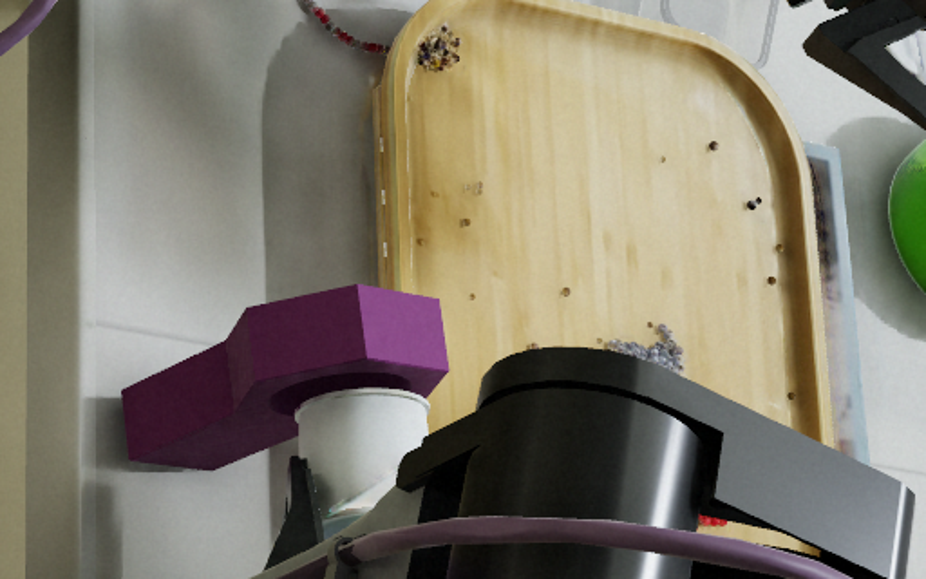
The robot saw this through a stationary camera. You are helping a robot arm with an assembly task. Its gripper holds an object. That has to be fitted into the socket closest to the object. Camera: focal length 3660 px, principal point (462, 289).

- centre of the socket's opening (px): (339, 395)
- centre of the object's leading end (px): (361, 408)
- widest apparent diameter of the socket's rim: 145 px
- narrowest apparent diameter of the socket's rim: 41 px
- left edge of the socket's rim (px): (267, 404)
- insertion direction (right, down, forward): [-0.13, -0.94, 0.31]
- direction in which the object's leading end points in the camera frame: [-0.06, -0.94, 0.33]
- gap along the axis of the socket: 3.2 mm
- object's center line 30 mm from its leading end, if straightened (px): (372, 488)
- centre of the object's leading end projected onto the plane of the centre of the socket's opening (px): (360, 400)
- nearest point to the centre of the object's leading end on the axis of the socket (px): (341, 403)

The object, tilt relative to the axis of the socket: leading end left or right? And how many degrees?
right, 4 degrees

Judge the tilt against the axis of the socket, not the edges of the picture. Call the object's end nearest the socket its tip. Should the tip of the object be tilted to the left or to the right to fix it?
The tip should be tilted to the left.

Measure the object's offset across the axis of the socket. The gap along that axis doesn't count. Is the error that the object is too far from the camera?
Yes

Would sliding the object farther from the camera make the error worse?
Yes

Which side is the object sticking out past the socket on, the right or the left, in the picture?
right

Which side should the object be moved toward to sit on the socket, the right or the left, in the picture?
left

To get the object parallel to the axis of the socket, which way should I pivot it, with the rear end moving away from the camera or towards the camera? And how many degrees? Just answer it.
away, 1 degree

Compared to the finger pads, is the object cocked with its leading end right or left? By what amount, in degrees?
0 degrees
